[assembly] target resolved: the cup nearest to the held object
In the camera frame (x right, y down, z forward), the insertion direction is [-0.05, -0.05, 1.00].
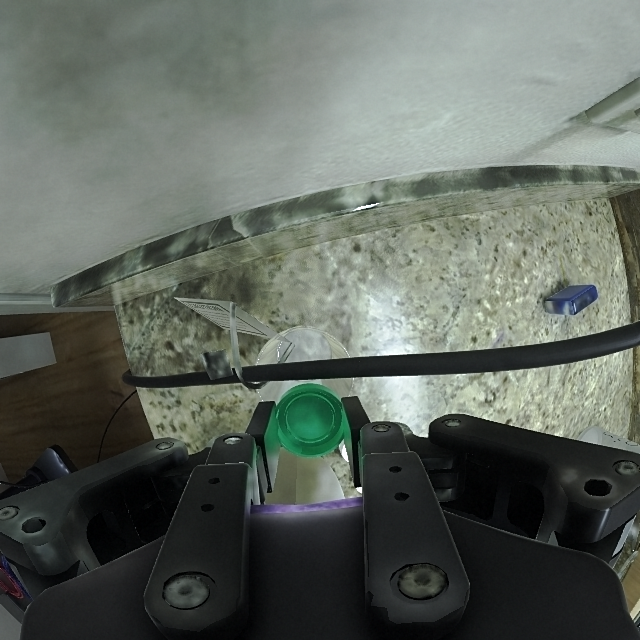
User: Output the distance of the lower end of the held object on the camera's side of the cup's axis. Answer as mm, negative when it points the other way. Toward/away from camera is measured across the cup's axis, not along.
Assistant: -9

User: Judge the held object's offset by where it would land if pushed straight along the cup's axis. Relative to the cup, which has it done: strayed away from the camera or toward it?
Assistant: away

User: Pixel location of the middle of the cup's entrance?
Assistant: (304, 377)

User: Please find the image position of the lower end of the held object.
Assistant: (309, 416)

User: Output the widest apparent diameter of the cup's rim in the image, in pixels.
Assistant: 96 px

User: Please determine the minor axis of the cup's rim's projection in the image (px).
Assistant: 92 px

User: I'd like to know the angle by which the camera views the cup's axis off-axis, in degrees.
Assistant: 14°

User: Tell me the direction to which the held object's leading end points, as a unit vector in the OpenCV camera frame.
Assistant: [-0.03, -0.02, 1.00]

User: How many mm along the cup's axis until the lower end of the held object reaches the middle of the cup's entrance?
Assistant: Can't tell exactly from nearly end-on: probably 24 to 41 mm. A side view would settle it.

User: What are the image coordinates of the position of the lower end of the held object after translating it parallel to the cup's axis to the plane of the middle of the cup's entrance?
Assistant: (308, 395)

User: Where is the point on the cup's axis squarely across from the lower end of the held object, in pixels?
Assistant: (303, 395)

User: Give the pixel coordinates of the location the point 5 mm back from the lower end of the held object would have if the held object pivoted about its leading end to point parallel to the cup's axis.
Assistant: (310, 421)
